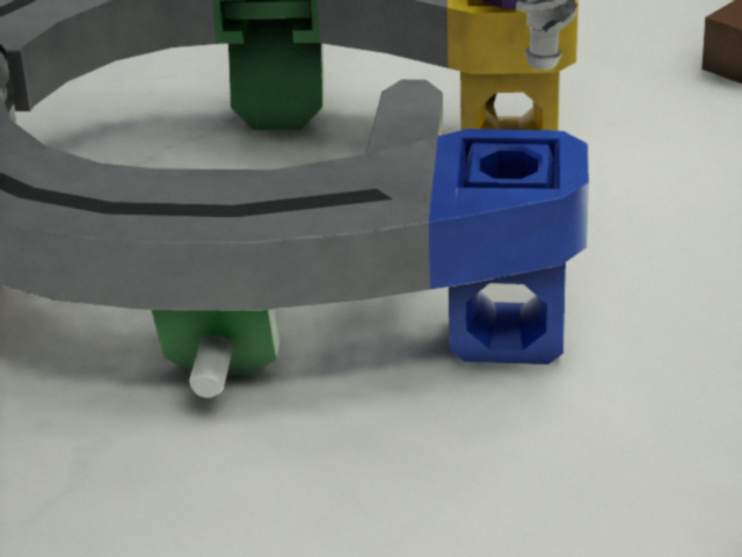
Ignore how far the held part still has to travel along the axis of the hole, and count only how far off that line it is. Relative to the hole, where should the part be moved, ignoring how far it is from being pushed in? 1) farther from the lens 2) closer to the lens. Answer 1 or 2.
1
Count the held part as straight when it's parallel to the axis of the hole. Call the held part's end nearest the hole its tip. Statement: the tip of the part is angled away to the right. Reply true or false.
false
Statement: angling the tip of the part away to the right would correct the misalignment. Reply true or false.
true
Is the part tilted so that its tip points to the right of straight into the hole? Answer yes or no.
no
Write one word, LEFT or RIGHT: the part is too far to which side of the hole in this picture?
RIGHT
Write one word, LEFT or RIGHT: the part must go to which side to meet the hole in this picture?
LEFT
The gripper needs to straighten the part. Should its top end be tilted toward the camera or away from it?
toward
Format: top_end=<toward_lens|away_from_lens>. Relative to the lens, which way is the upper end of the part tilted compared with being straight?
top_end=away_from_lens
